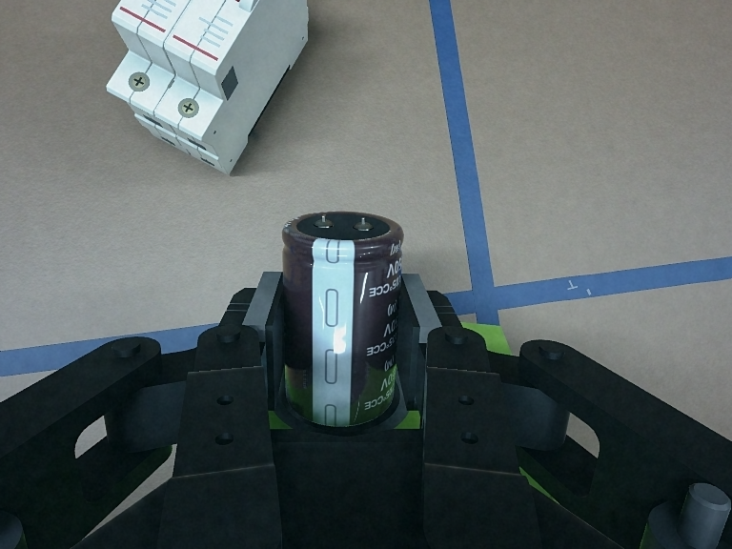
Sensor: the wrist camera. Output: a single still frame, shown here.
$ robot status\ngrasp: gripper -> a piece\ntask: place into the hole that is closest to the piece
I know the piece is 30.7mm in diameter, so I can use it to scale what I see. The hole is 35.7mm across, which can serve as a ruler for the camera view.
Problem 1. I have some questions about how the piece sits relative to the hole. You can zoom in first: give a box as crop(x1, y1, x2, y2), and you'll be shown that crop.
crop(130, 169, 510, 549)
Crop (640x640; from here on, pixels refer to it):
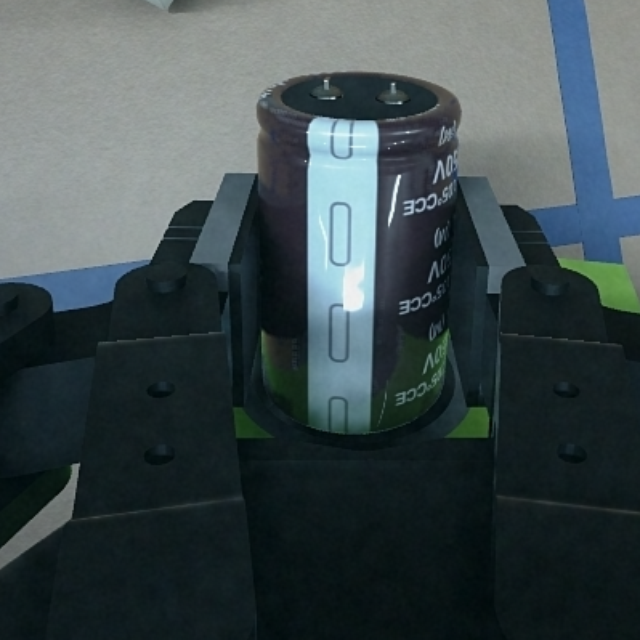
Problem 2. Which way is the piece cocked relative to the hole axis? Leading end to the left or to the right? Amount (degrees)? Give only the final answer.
Right, 3.5°
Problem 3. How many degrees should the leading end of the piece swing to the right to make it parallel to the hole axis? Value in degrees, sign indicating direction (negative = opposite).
-3.5
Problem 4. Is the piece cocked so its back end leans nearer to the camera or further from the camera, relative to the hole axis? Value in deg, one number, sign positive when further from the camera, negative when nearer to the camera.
4.3
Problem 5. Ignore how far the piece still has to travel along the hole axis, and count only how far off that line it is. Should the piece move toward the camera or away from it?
away
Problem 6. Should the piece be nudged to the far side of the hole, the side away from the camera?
Yes
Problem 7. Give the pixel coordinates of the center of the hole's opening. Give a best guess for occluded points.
[354, 370]
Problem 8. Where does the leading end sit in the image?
[353, 380]
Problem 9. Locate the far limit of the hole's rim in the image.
[359, 312]
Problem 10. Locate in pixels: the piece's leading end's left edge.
[264, 377]
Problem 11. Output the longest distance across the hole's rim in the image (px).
203 px
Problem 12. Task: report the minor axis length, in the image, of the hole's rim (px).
130 px
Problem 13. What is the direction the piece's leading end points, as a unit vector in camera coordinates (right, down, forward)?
[-0.04, 0.93, 0.37]
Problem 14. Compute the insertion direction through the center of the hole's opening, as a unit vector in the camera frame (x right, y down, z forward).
[-0.10, 0.90, 0.44]
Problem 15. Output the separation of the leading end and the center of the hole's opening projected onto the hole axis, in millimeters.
1.7 mm
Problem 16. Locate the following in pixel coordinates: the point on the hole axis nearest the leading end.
[355, 363]
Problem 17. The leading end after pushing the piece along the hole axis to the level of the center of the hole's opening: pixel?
[353, 388]
